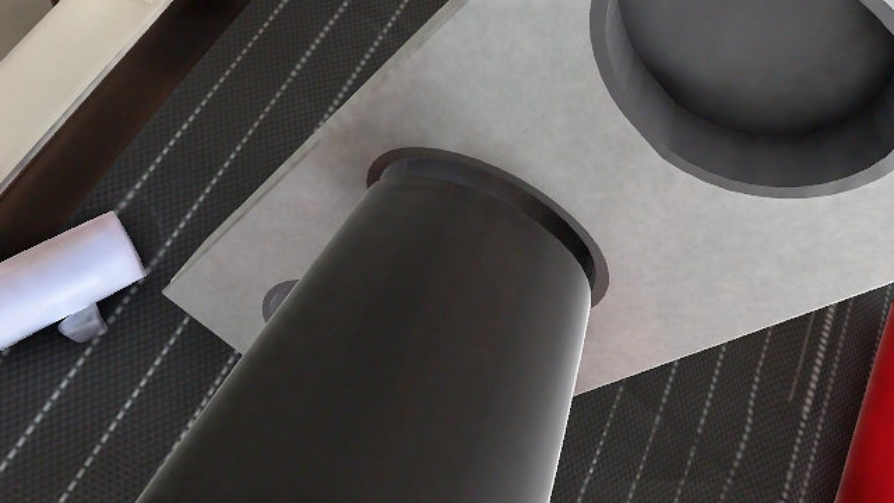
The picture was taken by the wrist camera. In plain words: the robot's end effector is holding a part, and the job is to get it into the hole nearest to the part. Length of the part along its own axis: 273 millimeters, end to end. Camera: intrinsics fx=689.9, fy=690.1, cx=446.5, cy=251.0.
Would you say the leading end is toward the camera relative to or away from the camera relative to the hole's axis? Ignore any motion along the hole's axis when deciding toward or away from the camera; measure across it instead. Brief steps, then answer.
Leading end at [476, 256], hole at [483, 238]
Gap along the axis ≈ 9.5 mm
Pushed straight in, it lands at [489, 224]
Its miss has a component of 16.0 px toward the camera
Scale that way ≈ 3.92 px/mm
Offset = 16.0 / 3.92 = 4.1 mm
Final answer: toward
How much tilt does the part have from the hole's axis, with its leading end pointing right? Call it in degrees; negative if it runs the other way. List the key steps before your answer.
Leading end at [476, 256]
30 mm back along its center line: [417, 386]
If it were straight, that would be at [422, 389]
The difference has a component of 5.3 px left
At about 6.83 px/mm, that's 5.3 / 6.83 = 0.8 mm
Its back end leans asin(0.8 / 30) = 2° that way, so its leading end points right
Final answer: 2
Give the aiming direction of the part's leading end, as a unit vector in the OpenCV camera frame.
[0.32, -0.63, 0.71]
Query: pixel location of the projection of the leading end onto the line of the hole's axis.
[470, 271]
